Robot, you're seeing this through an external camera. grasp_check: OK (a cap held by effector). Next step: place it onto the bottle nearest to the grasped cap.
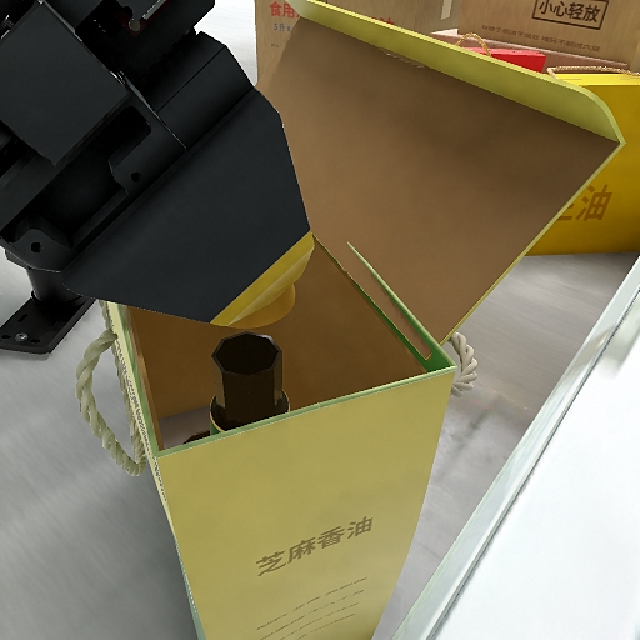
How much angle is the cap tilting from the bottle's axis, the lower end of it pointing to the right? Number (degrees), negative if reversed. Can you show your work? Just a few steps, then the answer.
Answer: Lower end at (250, 300)
10 mm back along its center line: (247, 277)
If it were straight, that would be at (249, 277)
The difference has a component of 1.6 px to the left
At about 2.79 px/mm, that's 1.6 / 2.79 = 0.6 mm
Its top leans asin(0.6 / 10) = 3° that way, so its lower end points to the right
Final answer: +3

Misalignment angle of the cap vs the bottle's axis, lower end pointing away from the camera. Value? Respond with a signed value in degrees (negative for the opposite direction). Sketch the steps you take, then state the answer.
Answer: If it were straight, the cap would be seen about 54° from end-on
It's seen about 54° from end-on
Its top leans 54 - 54 = 0°
Final answer: 0

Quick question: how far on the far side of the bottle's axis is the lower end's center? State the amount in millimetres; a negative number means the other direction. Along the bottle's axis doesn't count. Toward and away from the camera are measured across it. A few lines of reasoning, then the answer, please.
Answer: Lower end at (250, 300), bottle at (247, 353)
Gap along the axis ≈ 26.3 mm
Pushed straight on, it lands at (252, 352)
Its miss has a component of 0.7 px further from the camera
Scale that way ≈ 1.65 px/mm
Offset = 0.7 / 1.65 = 0.4 mm
Final answer: +0.4
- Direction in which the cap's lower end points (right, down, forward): [0.01, 0.78, 0.62]
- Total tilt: 3°
